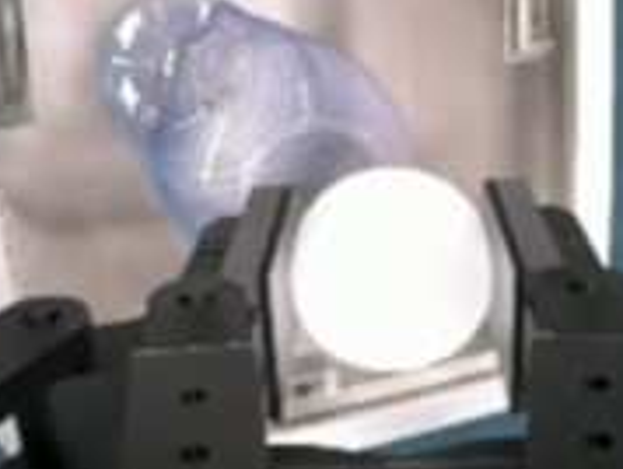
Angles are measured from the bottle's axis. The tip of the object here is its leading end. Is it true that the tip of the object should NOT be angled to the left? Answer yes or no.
no
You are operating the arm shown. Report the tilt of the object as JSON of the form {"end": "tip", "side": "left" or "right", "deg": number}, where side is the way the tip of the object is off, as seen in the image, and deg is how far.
{"end": "tip", "side": "right", "deg": 22}
